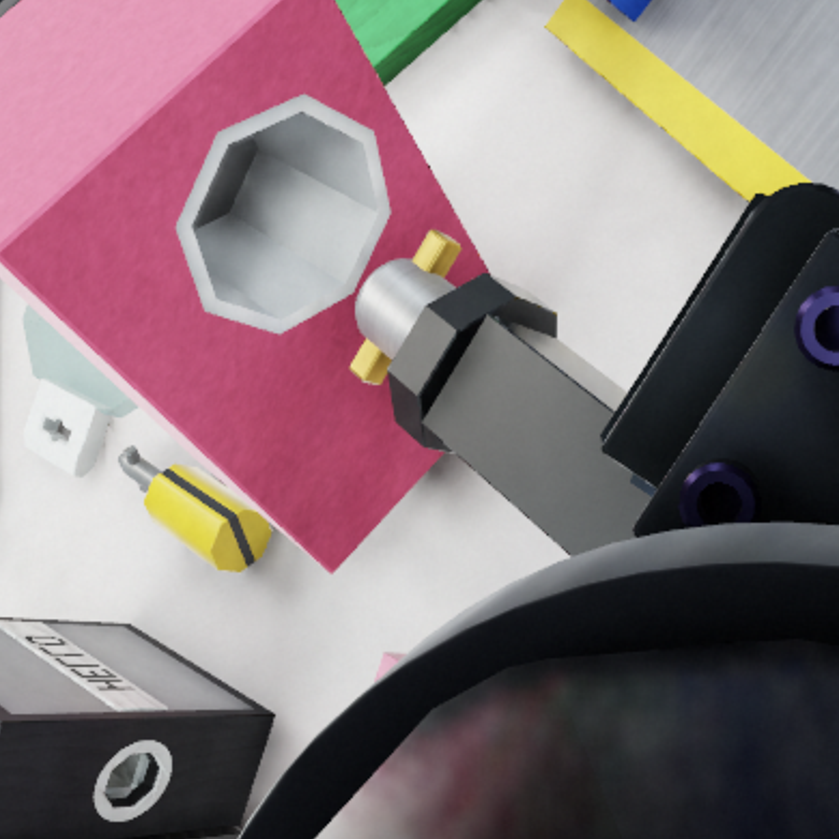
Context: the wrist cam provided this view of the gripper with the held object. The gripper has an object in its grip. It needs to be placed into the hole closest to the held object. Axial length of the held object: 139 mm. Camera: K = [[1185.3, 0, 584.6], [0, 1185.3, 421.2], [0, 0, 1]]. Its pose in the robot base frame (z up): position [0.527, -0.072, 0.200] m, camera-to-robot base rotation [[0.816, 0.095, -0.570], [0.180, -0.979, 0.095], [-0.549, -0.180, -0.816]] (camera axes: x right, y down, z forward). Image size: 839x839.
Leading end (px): [389, 295]
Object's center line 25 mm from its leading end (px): [482, 372]
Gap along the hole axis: 12 mm
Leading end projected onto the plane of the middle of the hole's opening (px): [348, 271]
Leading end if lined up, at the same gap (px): [332, 243]
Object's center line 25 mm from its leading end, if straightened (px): [486, 353]

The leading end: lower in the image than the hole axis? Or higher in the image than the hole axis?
Lower

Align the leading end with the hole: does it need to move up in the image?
Yes

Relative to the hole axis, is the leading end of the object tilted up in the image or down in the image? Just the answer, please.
Up

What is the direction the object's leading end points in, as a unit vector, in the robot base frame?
[-0.89, 0.46, 0.07]

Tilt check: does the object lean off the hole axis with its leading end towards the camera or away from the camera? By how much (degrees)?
5° towards

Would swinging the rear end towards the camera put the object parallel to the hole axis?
Yes

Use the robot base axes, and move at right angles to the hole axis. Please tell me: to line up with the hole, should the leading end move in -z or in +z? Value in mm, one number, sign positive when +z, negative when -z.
16

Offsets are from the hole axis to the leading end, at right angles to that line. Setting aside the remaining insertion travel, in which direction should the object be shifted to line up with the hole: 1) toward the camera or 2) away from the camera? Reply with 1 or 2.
1

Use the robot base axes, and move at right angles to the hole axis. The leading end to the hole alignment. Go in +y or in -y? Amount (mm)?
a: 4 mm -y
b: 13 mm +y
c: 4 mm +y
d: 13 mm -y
c

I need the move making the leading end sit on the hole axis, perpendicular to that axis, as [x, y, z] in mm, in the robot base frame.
[1.5, 4.2, 15.9]

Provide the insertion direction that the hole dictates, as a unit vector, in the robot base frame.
[-0.94, 0.34, 0.00]
